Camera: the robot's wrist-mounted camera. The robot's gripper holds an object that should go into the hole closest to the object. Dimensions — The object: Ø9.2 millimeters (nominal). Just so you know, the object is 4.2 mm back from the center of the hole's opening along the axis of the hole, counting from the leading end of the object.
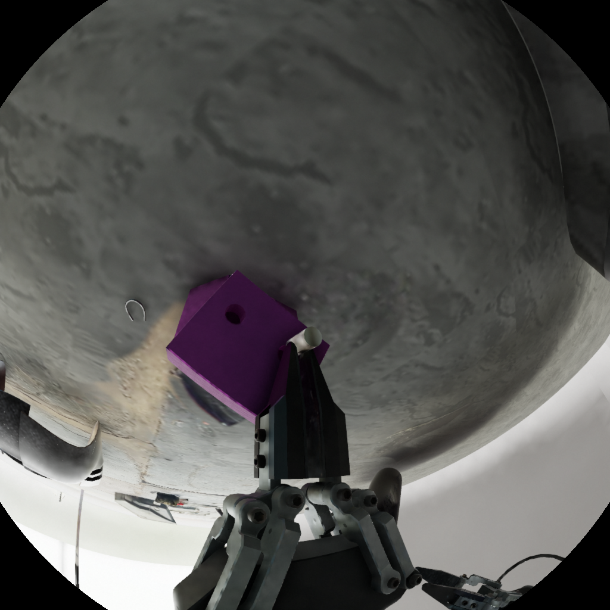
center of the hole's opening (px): (287, 354)
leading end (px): (294, 347)
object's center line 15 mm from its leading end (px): (310, 338)
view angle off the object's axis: 31 degrees
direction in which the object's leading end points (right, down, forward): [-0.49, 0.39, 0.78]

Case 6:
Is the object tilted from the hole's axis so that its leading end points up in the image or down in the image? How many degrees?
down, 1 degree

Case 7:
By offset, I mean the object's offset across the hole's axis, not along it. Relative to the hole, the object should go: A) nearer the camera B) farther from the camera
A
